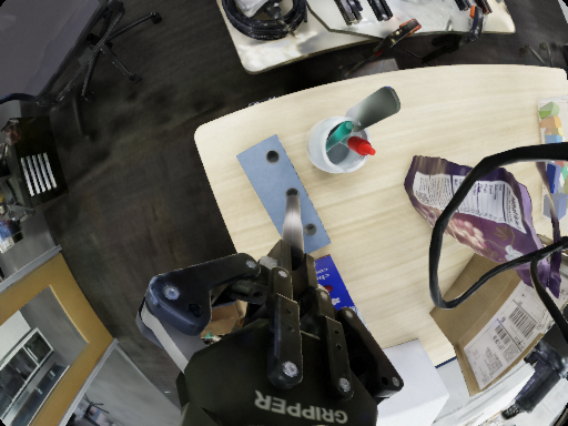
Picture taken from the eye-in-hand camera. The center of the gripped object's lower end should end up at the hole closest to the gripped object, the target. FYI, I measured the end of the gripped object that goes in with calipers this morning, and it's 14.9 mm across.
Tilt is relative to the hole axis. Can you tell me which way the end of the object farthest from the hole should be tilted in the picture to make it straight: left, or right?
Right
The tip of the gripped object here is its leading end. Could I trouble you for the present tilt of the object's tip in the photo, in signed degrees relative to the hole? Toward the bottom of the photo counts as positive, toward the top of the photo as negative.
-7°
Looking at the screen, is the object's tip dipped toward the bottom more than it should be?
No
